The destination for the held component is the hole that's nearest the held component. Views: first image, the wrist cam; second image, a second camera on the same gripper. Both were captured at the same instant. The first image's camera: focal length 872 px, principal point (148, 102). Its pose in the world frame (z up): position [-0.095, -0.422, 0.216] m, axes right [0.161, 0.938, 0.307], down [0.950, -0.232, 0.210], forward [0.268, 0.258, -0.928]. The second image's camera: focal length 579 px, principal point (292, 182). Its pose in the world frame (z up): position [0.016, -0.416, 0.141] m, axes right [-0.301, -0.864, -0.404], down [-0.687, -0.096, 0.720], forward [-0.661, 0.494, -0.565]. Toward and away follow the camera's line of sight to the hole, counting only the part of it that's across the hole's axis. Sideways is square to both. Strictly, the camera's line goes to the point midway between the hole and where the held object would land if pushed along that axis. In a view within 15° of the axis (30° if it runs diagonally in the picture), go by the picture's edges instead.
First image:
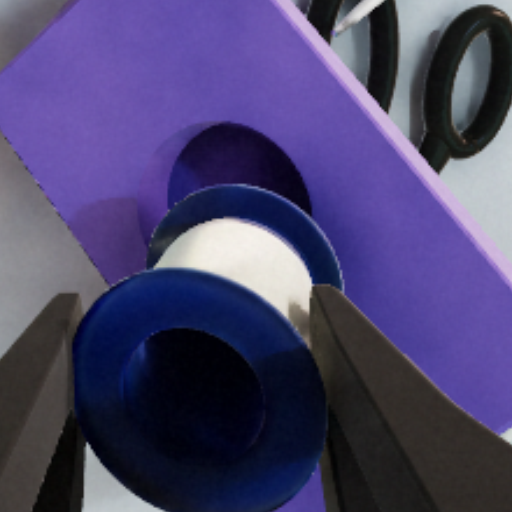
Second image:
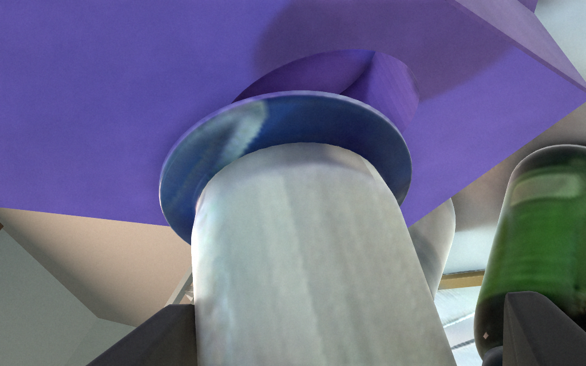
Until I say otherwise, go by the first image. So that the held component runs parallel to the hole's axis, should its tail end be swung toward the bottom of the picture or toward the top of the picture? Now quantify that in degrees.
up, 11°

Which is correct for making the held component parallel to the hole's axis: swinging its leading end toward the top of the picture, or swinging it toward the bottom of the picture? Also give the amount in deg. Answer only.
down, 11°

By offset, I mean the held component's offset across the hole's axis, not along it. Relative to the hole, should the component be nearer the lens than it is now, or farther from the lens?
Farther

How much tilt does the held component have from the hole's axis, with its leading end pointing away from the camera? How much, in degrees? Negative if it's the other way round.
0

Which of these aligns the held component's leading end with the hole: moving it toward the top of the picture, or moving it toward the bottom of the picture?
up

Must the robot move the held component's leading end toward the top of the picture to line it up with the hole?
yes
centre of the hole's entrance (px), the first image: (221, 213)
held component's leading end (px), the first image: (242, 281)
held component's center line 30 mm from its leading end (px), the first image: (200, 369)
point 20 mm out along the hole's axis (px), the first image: (182, 227)
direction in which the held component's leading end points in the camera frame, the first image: [0.27, -0.16, 0.95]
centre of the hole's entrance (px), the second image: (319, 127)
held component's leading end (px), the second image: (288, 186)
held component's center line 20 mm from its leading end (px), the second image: (321, 336)
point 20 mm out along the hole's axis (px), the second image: (369, 246)
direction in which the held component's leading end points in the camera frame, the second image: [-0.17, -0.75, 0.64]
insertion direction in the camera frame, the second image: [-0.30, -0.81, 0.50]
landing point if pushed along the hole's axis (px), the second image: (260, 109)
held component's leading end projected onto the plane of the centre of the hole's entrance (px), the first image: (262, 268)
